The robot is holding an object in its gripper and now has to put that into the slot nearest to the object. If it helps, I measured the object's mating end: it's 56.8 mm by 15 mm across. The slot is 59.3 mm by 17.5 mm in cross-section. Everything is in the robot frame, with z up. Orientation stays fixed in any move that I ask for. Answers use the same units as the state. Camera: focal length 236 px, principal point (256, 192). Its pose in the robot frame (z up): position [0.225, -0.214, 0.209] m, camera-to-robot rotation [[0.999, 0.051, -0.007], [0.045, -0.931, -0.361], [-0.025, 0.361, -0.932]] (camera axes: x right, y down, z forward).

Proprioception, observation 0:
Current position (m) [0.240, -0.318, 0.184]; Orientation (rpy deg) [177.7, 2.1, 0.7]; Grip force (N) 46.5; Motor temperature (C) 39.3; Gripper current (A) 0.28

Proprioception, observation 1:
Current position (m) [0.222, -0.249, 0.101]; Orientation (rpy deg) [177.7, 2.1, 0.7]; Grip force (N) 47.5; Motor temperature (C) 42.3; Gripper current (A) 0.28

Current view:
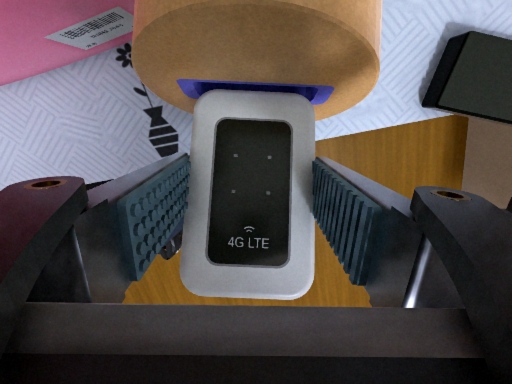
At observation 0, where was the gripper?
[0.240, -0.318, 0.184]
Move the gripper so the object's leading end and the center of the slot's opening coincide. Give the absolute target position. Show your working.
Now at [0.222, -0.249, 0.101]
Move by [0.000, 0.002, -0.001]
x: 0.222 + 0.000 = 0.222
y: -0.249 + 0.002 = -0.247
z: 0.101 - 0.001 = 0.100
Final answer: [0.222, -0.247, 0.100]
